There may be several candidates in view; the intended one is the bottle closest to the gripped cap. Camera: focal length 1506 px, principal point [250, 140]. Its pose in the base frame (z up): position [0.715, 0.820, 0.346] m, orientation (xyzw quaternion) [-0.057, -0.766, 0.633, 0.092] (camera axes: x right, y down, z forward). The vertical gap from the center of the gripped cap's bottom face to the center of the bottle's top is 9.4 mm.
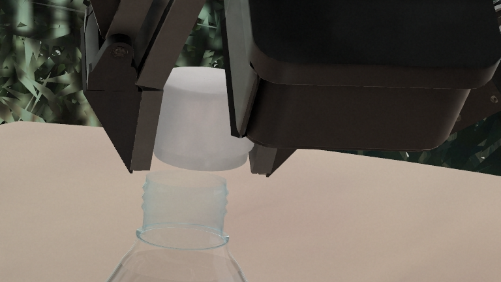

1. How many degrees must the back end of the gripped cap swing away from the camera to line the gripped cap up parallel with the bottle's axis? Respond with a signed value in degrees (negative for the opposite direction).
8
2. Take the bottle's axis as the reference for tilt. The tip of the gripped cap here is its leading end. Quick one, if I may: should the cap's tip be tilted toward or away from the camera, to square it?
Toward
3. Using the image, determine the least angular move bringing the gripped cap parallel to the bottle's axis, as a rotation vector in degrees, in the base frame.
[8, 0, 0]
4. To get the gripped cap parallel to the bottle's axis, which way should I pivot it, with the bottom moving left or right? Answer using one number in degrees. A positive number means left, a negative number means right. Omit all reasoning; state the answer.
-1
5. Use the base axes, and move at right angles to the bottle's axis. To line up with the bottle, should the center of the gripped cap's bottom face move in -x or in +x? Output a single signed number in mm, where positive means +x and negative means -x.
3.9
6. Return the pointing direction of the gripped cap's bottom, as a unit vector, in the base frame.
[0.00, -0.13, -0.99]
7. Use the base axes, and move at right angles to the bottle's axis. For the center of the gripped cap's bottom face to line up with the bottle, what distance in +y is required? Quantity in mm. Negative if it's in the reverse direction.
-0.3
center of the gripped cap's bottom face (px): [200, 155]
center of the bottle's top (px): [185, 185]
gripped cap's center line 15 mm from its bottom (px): [204, 109]
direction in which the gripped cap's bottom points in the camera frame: [-0.09, 0.95, 0.31]
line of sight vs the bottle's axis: 78 degrees
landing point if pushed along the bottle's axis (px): [198, 185]
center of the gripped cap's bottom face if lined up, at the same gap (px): [187, 155]
